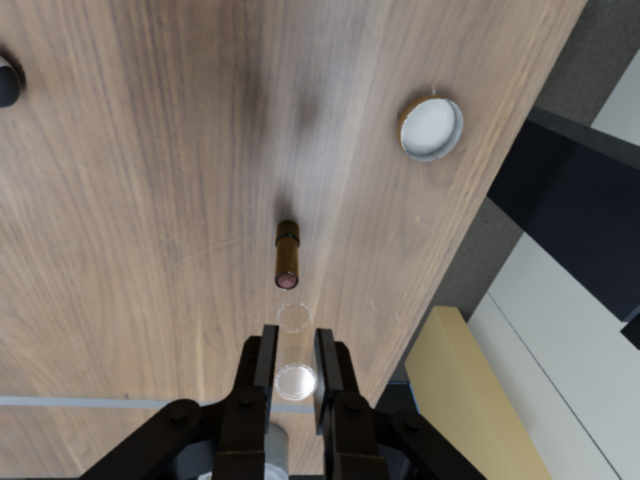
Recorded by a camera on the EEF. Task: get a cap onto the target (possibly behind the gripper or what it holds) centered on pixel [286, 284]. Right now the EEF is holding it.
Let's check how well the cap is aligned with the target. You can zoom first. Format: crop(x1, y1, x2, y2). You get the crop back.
crop(220, 230, 370, 380)
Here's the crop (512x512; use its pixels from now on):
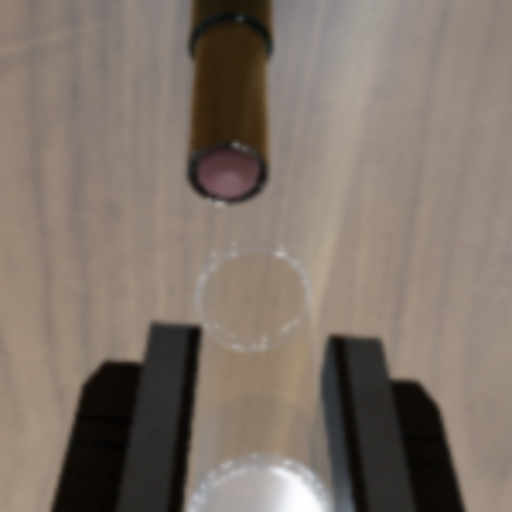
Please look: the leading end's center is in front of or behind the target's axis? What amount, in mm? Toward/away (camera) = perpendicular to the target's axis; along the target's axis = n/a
2.8 mm in front
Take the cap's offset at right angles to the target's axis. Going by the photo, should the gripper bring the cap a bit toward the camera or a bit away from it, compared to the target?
A bit away from the camera, 2.8 mm.
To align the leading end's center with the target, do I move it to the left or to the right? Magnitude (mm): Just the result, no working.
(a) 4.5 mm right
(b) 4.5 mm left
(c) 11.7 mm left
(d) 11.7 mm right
b
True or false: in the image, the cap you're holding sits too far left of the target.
False
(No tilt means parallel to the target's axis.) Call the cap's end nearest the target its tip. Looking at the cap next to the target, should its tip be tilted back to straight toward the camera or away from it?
Its tip should be tilted back toward the camera.
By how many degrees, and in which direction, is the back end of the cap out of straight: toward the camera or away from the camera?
19°, toward the camera
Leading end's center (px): [253, 289]
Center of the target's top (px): [228, 186]
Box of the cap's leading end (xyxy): [196, 238, 310, 339]
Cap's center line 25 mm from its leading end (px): [256, 381]
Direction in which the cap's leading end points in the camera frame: [-0.09, -0.28, 0.96]
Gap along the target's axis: 26.8 mm
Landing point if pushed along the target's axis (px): [253, 175]
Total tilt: 19 deg
